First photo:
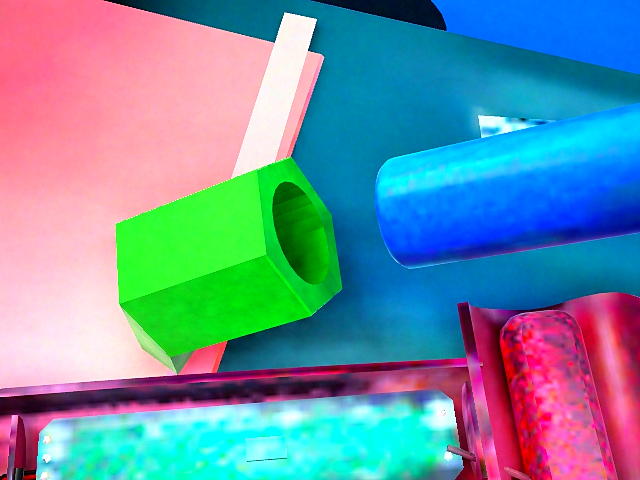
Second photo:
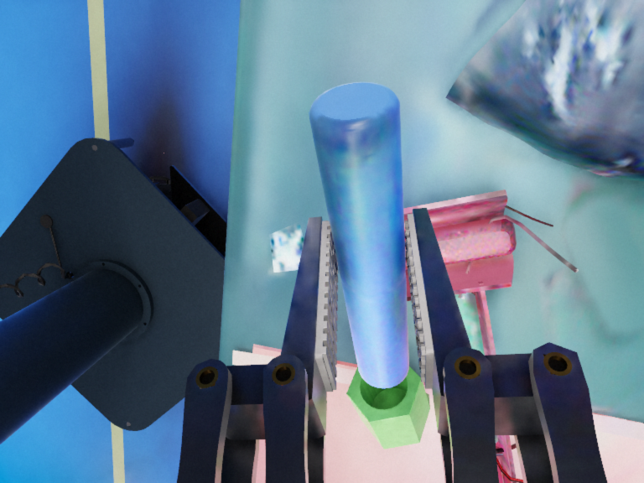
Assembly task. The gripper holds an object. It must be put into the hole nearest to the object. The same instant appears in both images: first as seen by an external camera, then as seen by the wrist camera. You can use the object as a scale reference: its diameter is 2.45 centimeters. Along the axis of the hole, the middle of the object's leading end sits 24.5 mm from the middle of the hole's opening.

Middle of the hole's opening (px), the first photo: (301,232)
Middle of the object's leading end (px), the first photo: (393,215)
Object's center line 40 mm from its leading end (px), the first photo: (578,180)
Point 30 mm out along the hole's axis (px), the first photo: (417,193)
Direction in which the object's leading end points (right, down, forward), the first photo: [-0.88, 0.16, 0.44]
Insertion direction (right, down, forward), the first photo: [-0.86, 0.29, 0.42]
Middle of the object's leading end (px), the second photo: (383,366)
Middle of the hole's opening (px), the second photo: (383,385)
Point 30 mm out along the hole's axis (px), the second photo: (372,359)
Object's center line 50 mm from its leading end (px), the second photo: (376,305)
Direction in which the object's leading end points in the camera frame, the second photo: [0.15, 0.70, 0.70]
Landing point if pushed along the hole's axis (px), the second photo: (391,388)
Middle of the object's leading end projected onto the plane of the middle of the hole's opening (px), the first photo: (299,246)

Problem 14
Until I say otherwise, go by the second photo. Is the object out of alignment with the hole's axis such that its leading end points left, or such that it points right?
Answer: Left

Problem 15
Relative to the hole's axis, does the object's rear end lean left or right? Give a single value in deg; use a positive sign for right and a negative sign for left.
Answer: 7

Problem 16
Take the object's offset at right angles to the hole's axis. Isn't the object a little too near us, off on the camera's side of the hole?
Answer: Yes

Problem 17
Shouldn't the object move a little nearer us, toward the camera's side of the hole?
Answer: No

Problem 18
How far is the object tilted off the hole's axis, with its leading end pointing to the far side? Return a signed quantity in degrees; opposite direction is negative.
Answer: 0

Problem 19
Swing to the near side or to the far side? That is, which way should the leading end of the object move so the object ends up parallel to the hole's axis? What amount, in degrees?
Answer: 0°
